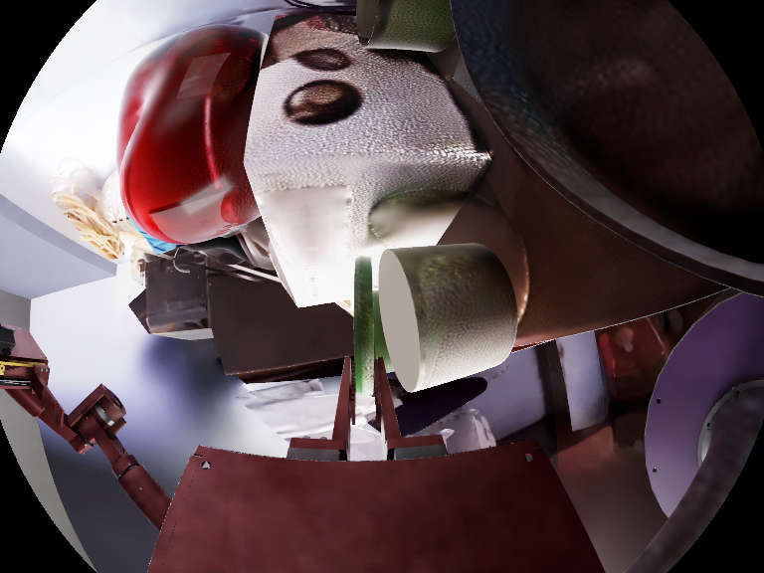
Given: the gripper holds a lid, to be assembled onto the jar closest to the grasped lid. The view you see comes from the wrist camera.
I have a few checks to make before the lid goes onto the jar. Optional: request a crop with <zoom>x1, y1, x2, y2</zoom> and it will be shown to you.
<zoom>210, 230, 490, 510</zoom>
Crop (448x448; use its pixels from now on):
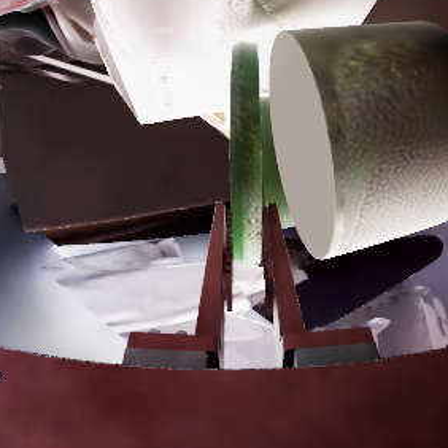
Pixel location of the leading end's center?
(257, 153)
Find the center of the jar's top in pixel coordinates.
(295, 146)
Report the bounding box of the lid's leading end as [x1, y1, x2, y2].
[255, 42, 261, 264]
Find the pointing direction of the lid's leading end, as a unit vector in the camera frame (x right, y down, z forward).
[1.00, -0.01, 0.07]
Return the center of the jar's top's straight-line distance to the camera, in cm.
21.6 cm
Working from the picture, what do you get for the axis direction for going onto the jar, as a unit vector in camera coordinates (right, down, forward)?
[0.97, -0.14, 0.20]
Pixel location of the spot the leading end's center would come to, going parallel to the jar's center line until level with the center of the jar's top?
(283, 149)
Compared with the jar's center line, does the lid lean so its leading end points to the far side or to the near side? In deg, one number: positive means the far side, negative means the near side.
-7
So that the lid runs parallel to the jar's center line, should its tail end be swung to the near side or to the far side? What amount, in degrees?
Near side, 7°
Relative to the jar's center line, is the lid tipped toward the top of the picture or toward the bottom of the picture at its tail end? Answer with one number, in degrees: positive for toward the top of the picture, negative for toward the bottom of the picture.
+9
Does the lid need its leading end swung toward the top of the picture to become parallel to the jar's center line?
Yes
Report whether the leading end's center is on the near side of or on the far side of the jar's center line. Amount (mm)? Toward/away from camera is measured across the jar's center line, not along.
Unclear from this view: probably between 21.0 mm to the far side and 35.0 mm to the far side. A closer look or another angle would help.
